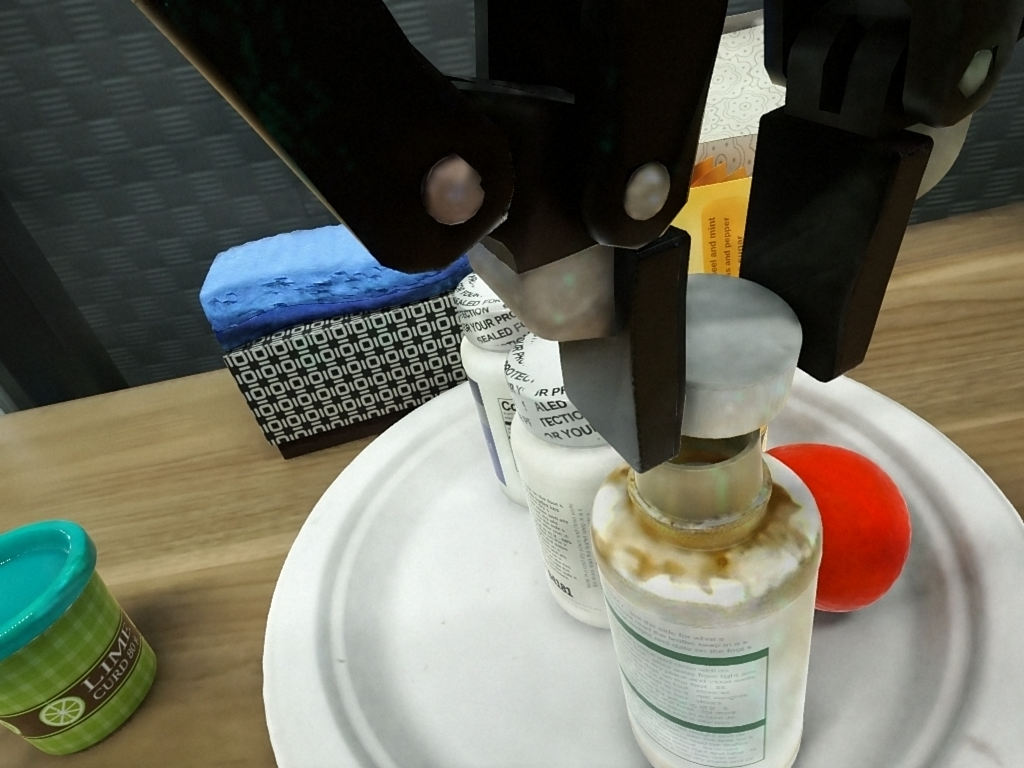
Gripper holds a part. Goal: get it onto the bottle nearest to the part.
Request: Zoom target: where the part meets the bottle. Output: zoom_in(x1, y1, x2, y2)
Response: zoom_in(600, 270, 880, 550)
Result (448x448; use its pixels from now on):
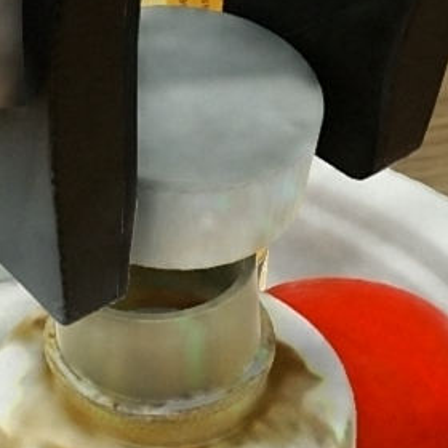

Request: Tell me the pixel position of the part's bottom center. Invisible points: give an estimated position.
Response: x=161, y=169

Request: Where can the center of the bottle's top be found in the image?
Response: x=150, y=252

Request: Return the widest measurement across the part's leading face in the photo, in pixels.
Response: 277 px

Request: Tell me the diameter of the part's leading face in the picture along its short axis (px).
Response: 186 px

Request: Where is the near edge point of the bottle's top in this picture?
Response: x=153, y=320

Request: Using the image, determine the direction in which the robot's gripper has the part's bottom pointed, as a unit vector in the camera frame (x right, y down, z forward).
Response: [0.11, 0.70, 0.71]

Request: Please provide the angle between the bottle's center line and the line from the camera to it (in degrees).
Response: 51°

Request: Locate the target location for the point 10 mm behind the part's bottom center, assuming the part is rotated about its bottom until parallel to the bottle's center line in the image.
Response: x=157, y=84

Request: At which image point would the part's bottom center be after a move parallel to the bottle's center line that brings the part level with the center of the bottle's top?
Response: x=165, y=247

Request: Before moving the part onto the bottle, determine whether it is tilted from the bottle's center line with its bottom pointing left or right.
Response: left

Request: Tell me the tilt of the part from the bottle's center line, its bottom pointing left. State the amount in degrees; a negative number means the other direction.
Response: 8

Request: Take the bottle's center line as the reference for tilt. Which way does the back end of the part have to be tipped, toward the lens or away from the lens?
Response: Away from the lens

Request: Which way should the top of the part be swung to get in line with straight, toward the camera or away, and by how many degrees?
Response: Away from the camera, 11°

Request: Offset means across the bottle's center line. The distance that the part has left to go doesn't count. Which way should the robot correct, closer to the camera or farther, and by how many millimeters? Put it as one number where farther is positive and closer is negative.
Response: -0.7 mm

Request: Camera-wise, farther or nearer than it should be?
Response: Farther
